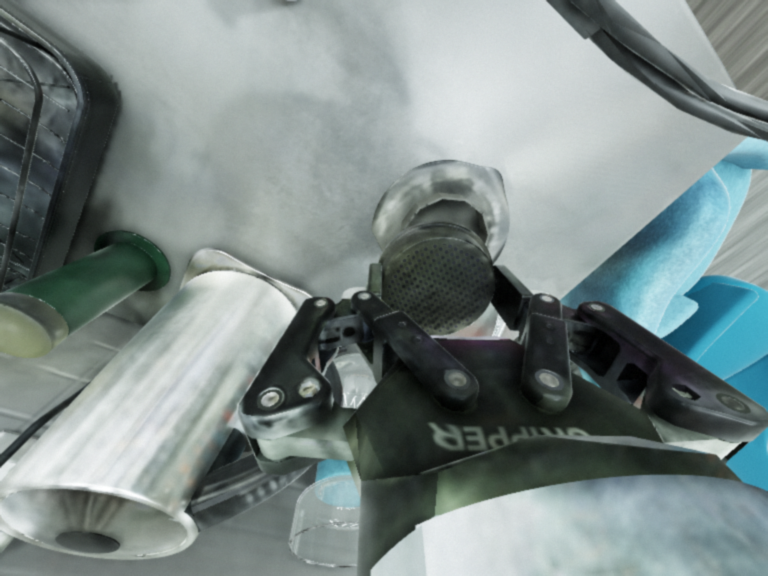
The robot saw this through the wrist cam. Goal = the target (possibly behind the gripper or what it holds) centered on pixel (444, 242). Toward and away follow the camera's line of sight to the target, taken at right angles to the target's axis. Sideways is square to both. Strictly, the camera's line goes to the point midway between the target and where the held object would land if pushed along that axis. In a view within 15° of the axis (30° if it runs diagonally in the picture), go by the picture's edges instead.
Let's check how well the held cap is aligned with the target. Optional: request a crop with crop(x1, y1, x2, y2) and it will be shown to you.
crop(300, 140, 540, 380)
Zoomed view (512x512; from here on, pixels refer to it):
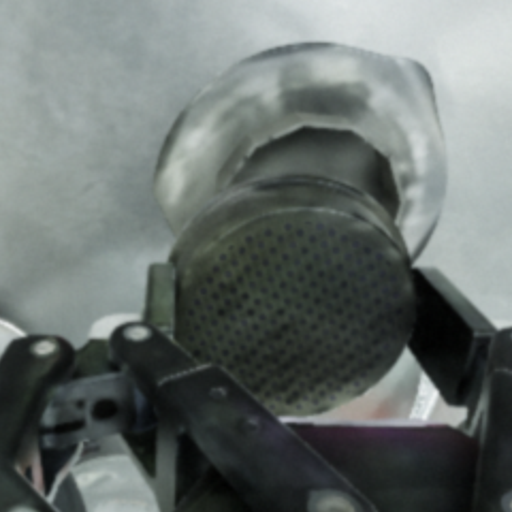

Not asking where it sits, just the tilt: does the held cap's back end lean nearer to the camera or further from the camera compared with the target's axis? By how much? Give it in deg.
1° nearer

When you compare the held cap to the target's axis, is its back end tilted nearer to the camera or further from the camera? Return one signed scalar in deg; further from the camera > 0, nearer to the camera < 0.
-1

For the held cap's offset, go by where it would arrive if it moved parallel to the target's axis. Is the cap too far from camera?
Yes

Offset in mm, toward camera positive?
-5.1 mm

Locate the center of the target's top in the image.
(309, 218)

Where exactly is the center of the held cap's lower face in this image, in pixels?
(283, 293)

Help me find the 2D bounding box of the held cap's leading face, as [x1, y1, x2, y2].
[160, 171, 406, 391]

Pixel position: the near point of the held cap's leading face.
(225, 189)

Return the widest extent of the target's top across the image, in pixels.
198

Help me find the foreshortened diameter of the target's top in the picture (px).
171

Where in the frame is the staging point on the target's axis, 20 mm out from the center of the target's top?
(324, 242)

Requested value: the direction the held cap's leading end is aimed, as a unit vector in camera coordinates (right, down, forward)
[-0.01, -0.50, 0.87]

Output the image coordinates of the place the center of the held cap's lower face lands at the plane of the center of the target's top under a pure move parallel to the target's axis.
(267, 256)

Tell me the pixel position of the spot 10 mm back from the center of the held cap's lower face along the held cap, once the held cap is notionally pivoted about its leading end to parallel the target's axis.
(289, 309)
